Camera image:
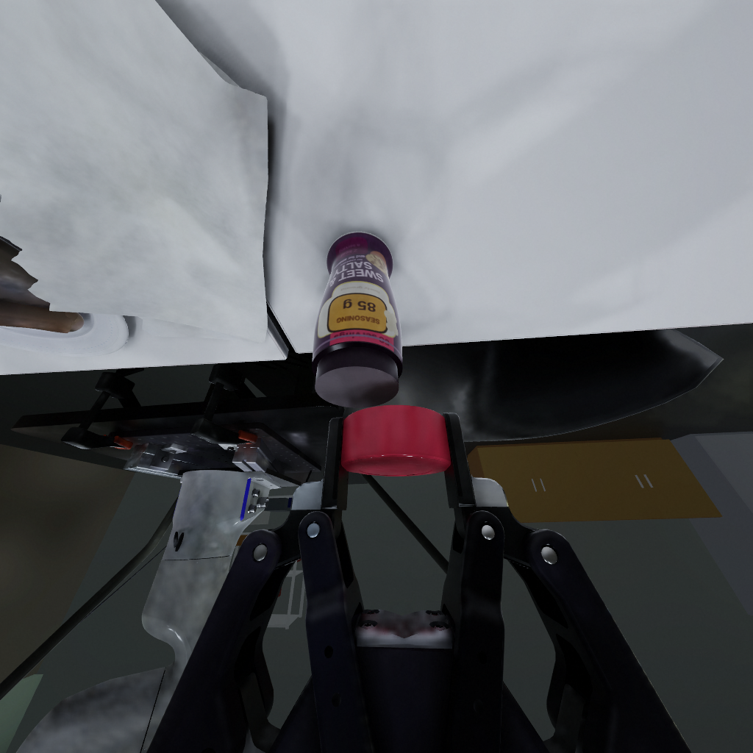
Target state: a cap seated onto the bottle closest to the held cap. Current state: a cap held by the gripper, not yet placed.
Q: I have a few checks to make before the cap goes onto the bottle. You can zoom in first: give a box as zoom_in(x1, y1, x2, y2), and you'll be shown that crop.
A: zoom_in(300, 290, 530, 520)
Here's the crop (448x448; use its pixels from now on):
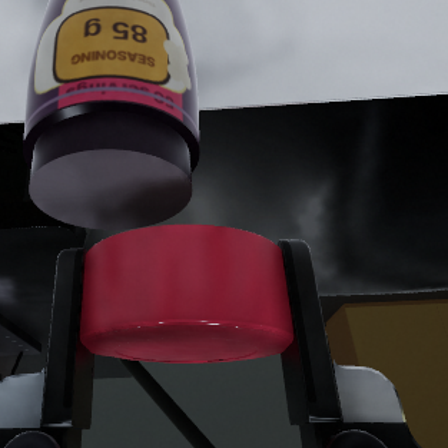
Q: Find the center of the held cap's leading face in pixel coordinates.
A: x=182, y=263
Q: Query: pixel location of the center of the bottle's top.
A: x=111, y=195
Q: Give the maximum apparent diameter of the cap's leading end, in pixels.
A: 199 px
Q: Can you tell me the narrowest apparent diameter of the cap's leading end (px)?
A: 67 px
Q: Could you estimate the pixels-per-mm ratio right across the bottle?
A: 3.8
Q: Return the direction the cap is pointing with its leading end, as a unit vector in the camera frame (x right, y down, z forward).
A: [0.01, -0.86, 0.51]
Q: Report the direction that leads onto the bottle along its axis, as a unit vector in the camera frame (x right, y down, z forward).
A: [-0.02, -0.84, 0.54]
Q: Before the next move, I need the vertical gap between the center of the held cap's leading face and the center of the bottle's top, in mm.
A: 16.5 mm
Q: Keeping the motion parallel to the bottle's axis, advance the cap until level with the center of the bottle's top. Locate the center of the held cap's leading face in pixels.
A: x=179, y=205
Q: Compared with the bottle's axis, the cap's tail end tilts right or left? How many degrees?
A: left, 2°
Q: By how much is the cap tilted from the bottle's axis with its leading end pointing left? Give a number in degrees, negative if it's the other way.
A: -2
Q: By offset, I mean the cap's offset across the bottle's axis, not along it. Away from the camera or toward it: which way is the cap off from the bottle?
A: away
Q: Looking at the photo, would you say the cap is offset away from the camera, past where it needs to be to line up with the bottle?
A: Yes
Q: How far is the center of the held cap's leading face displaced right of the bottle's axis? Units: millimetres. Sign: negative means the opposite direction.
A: +17.9
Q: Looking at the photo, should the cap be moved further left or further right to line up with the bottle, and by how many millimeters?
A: Further left, 17.9 mm
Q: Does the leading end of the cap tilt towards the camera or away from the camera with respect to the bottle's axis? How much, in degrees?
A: towards, 2°
